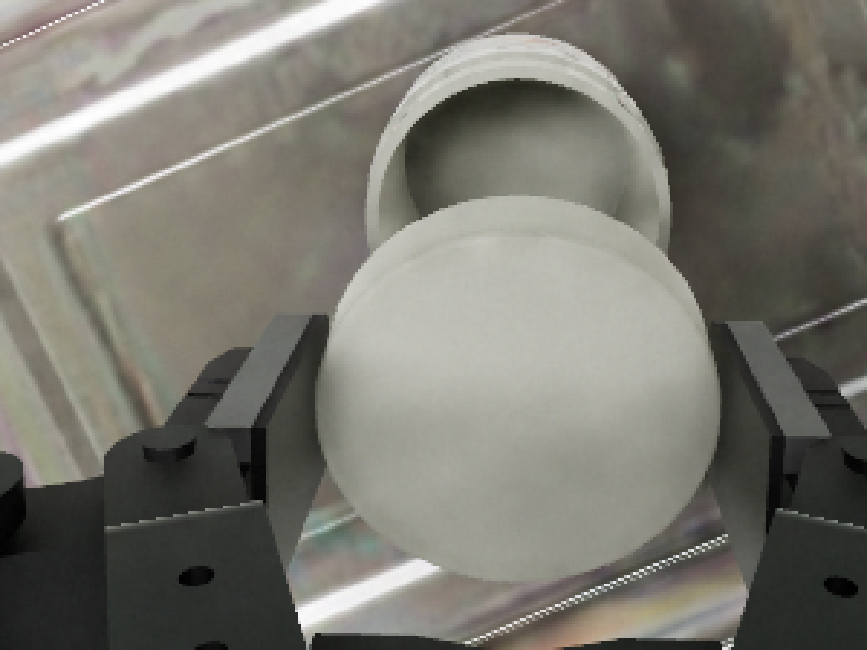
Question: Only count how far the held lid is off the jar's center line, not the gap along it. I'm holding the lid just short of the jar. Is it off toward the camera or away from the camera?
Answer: It's off away from the camera.
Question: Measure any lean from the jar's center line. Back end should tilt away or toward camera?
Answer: toward
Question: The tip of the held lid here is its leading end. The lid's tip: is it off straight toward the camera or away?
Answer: Toward, by 11°.
